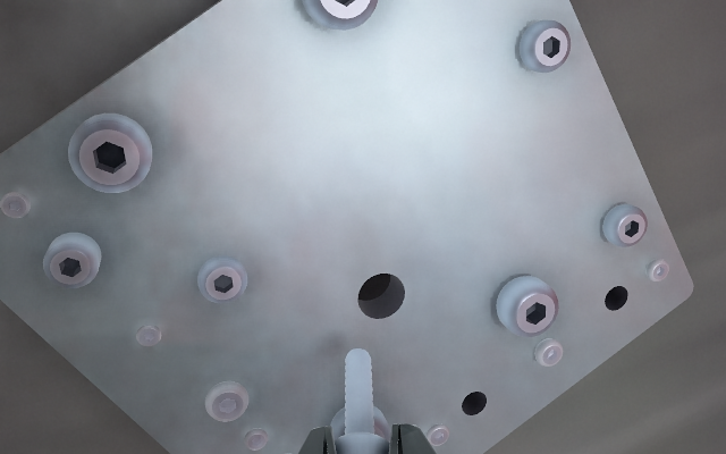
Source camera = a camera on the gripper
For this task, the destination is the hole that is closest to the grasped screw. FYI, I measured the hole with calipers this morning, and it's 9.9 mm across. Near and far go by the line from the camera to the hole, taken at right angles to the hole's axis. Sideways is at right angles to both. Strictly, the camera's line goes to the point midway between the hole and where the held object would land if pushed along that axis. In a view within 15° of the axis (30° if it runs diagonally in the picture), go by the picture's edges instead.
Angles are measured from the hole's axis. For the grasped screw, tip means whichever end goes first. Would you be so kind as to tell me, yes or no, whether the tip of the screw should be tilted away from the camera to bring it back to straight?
Yes
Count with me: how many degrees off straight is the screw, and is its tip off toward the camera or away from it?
1.7 degrees, toward the camera.
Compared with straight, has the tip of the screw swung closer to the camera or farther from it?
closer
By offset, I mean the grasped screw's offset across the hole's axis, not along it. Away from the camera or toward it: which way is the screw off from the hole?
away
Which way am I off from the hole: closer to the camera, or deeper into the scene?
Deeper into the scene.
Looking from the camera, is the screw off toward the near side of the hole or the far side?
Far side
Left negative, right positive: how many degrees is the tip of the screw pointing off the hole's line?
18.0°
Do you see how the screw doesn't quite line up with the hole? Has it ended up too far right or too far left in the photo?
It's ended up too far left.
